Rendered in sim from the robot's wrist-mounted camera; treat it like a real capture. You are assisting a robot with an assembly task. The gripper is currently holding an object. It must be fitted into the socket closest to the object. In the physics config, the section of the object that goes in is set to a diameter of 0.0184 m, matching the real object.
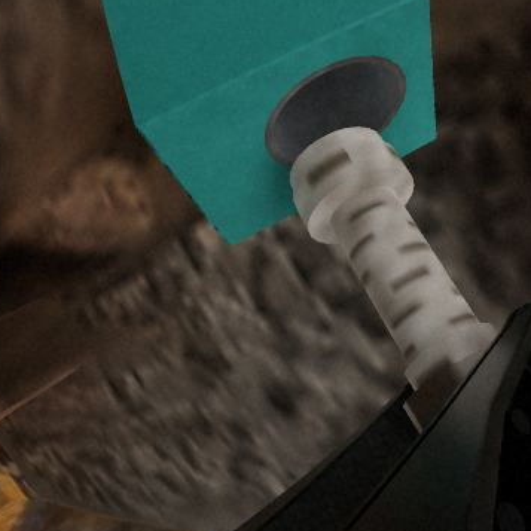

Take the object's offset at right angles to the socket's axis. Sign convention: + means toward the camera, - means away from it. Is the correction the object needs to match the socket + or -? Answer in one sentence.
The correction is +.

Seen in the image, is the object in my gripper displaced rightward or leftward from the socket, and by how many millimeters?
Leftward, 4.1 mm

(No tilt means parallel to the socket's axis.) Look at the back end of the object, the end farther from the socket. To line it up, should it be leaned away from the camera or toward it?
Away

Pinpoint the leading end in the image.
[335, 161]

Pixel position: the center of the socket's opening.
[337, 115]

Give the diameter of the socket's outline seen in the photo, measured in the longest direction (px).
141

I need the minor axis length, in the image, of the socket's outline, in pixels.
80

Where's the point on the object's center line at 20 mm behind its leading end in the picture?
[391, 258]

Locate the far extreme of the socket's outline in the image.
[355, 147]

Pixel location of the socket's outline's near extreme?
[316, 76]

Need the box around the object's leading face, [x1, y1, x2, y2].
[288, 124, 381, 194]

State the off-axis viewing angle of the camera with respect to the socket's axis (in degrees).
56

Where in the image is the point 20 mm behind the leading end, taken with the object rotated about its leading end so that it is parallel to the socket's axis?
[395, 259]

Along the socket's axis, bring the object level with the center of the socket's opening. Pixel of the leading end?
[324, 141]

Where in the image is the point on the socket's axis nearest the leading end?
[349, 135]
